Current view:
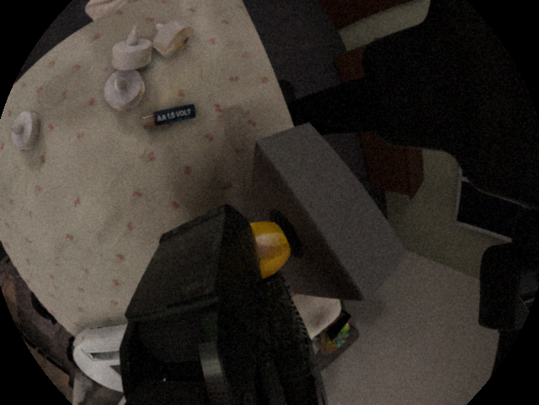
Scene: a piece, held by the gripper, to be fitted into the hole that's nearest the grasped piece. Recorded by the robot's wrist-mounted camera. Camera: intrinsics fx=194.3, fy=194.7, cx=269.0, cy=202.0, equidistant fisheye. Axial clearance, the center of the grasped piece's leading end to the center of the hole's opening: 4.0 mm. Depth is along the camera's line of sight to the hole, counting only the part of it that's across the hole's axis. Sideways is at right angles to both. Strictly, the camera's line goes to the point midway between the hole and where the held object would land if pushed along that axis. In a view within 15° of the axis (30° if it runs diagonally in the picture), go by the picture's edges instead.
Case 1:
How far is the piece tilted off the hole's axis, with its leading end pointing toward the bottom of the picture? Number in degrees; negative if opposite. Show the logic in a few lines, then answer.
Leading end at (285,237)
10 mm back along its center line: (270,244)
If it were straight, that would be at (271,245)
The difference has a component of 1.8 px toward the top of the picture
At about 1.7 px/mm, that's 1.8 / 1.7 = 1.1 mm
Its rear end leans asin(1.1 / 10) = 6° that way, so its leading end points toward the bottom of the picture
=> +6

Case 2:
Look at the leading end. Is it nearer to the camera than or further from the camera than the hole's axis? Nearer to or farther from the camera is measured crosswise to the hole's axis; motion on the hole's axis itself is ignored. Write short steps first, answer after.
Leading end at (285,237), hole at (285,234)
Gap along the axis ≈ 4.0 mm
Pushed straight in, it lands at (291,233)
Its miss has a component of 5.3 px nearer to the camera
Scale that way ≈ 0.53 px/mm
Offset = 5.3 / 0.53 = 10.0 mm
=> Nearer

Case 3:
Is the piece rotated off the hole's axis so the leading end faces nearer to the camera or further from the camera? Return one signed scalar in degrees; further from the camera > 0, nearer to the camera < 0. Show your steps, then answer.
If it were straight, the piece would be seen about 72° from end-on
It's seen about 90° from end-on
Its rear end leans 90 - 72 = 18° further from the camera, so its leading end points nearer to the camera
=> -18

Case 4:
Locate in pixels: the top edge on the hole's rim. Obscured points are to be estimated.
(270,210)

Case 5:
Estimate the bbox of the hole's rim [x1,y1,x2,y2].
[269, 208, 303, 258]

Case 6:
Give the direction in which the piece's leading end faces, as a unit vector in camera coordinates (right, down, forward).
[0.90, -0.43, 0.01]
